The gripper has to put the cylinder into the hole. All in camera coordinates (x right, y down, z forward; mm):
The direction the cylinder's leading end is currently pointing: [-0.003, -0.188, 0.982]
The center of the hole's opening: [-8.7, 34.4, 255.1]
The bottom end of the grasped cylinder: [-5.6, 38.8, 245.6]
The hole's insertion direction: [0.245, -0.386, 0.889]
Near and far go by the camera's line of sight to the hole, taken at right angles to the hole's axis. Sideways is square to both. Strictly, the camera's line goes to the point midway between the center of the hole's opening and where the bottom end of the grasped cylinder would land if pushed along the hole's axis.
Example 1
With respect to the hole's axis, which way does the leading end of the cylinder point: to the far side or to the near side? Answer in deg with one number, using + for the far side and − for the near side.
18
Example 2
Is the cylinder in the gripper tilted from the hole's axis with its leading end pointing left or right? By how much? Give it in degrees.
8° left
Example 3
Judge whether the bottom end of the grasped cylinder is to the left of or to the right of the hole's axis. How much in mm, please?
5 mm right
